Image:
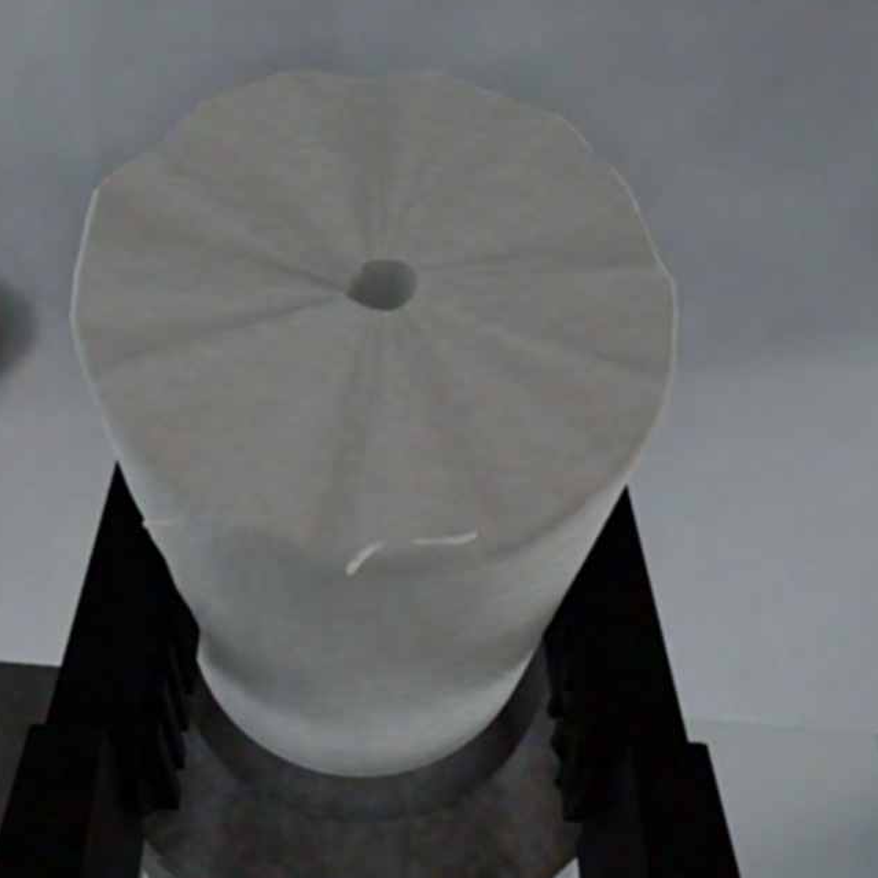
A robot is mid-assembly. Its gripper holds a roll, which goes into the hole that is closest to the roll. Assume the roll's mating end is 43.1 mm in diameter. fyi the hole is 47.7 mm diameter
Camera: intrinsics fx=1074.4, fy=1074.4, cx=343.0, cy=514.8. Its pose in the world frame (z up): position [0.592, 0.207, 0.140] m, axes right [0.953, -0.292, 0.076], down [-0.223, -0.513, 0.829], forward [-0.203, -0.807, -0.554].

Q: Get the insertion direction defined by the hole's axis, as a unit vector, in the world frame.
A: [-0.30, -0.96, 0.00]
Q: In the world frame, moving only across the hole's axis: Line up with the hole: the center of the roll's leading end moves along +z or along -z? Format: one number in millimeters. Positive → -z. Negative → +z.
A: -2.3
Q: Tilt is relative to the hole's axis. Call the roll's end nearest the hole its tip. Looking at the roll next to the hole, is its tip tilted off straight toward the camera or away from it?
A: Its tip is tilted off away from the camera.
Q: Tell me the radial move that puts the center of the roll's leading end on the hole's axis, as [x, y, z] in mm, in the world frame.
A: [-0.1, 0.0, 2.3]
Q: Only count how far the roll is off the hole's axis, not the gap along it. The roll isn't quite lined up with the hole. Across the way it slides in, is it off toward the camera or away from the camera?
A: away
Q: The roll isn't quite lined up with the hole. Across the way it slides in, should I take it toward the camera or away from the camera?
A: toward
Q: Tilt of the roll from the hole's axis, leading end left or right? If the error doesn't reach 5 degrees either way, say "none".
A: none
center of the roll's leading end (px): (361, 607)
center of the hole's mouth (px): (361, 638)
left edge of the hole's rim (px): (177, 631)
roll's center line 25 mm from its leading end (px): (365, 526)
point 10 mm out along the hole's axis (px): (363, 600)
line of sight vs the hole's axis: 27.3 degrees
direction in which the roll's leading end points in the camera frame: [-0.01, 0.42, 0.91]
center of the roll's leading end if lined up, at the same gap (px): (362, 623)
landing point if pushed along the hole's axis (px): (360, 622)
